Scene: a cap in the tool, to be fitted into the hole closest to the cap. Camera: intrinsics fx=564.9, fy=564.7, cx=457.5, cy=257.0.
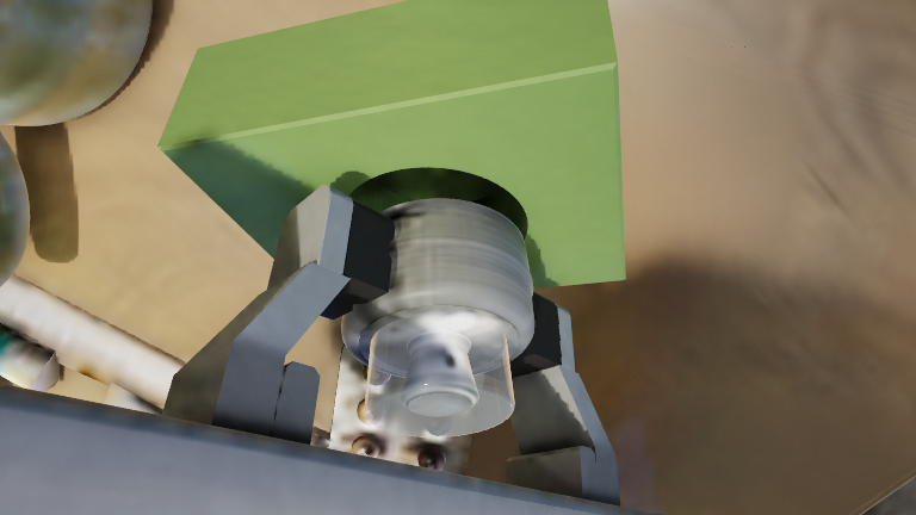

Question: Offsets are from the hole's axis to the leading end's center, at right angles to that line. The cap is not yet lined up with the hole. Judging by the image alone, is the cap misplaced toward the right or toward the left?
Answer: Toward the right
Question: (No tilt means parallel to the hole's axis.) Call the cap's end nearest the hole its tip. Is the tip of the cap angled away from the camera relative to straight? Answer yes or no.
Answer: yes
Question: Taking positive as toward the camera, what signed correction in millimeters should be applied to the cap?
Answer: +3.4 mm
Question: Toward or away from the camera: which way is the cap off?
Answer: Away from the camera
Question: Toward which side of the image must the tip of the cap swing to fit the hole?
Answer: Right
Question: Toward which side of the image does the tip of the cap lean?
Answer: Left
